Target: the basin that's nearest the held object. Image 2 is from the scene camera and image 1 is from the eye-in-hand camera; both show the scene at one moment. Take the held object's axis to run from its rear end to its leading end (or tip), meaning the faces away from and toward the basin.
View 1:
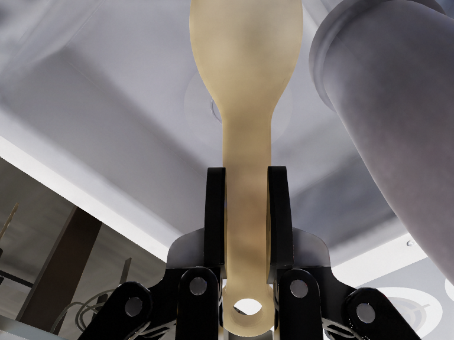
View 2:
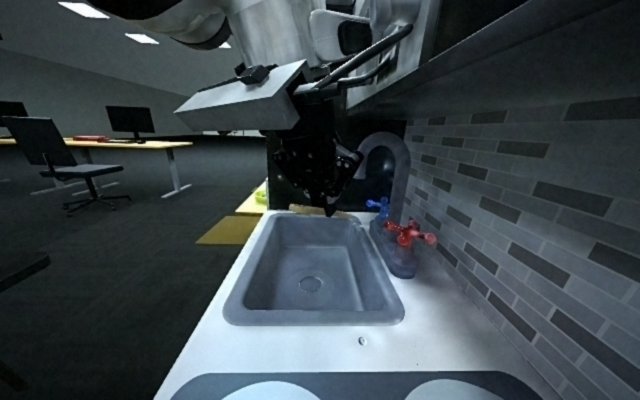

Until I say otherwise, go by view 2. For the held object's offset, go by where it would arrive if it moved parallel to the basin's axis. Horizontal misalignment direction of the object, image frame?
right

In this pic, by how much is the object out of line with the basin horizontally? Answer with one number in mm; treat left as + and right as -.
-15.8 mm

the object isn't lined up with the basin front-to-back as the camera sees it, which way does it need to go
forward, toward the camera

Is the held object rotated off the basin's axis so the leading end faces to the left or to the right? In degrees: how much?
left, 11°

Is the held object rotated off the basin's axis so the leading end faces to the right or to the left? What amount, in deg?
left, 11°

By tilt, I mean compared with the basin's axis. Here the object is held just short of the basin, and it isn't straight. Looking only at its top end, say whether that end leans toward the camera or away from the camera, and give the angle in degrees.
Away from the camera, 18°
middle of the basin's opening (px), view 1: (240, 151)
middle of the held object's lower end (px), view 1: (245, 163)
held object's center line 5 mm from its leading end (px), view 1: (245, 167)
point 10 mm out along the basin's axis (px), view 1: (240, 161)
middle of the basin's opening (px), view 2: (314, 246)
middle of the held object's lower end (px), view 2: (326, 214)
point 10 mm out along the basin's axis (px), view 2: (314, 241)
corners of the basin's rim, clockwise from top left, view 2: (276, 215), (351, 216), (392, 311), (235, 311)
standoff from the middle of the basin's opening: 46.8 mm
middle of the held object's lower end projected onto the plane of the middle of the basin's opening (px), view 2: (325, 240)
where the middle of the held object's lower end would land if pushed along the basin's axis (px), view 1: (241, 110)
